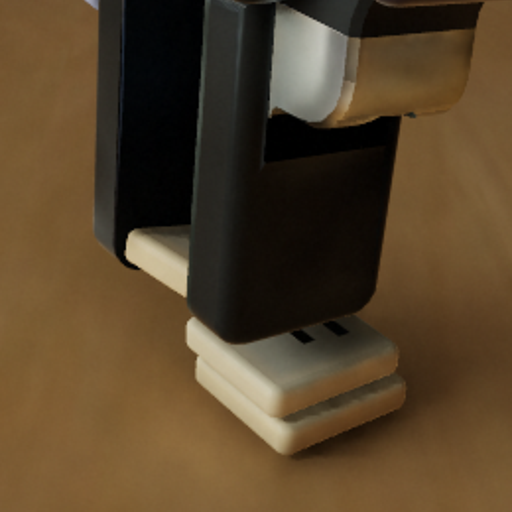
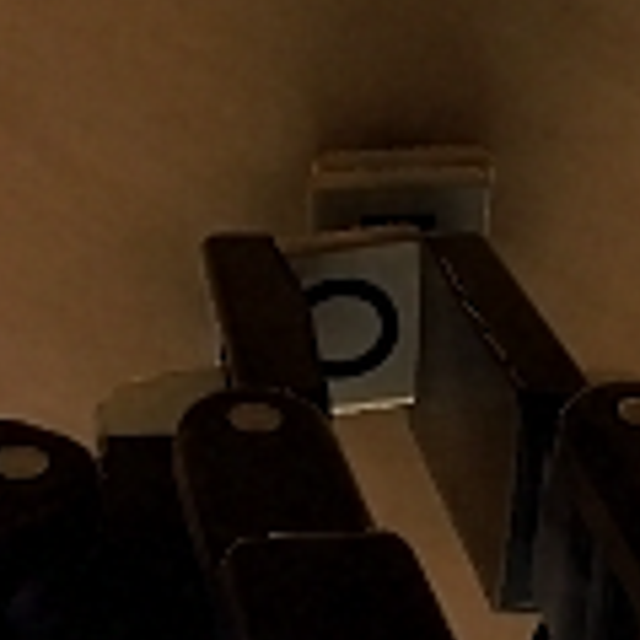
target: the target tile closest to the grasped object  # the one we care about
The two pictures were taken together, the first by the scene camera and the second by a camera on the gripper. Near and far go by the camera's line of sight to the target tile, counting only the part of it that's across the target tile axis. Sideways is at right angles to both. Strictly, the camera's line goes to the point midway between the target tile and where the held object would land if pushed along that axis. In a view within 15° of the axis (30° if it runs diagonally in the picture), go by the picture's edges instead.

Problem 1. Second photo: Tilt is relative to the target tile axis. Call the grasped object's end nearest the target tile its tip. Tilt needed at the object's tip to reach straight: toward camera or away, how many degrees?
Toward, 9°
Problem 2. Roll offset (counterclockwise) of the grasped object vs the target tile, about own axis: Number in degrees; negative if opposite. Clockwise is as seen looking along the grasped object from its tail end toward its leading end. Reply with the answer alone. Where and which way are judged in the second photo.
6
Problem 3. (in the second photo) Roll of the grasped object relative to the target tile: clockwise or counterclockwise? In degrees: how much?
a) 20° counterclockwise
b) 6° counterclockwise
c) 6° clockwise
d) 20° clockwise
b
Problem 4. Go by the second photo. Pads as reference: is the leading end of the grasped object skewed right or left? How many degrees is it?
Unclear from this view: somewhere between 18° left and 14° right. A closer look or another angle would help.
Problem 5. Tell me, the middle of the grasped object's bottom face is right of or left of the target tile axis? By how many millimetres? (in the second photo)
left, 8.4 mm
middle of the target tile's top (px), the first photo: [293, 331]
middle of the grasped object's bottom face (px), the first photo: [232, 279]
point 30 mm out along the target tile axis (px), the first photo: [312, 93]
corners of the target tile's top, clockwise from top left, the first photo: [181, 316], [310, 276], [405, 345], [274, 395]
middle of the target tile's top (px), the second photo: [397, 262]
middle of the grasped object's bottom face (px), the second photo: [333, 316]
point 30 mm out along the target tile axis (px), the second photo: [479, 413]
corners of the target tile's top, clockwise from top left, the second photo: [312, 185], [494, 177], [479, 336], [305, 344]
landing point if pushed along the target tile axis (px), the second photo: [325, 296]
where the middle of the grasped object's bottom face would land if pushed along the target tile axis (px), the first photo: [231, 310]
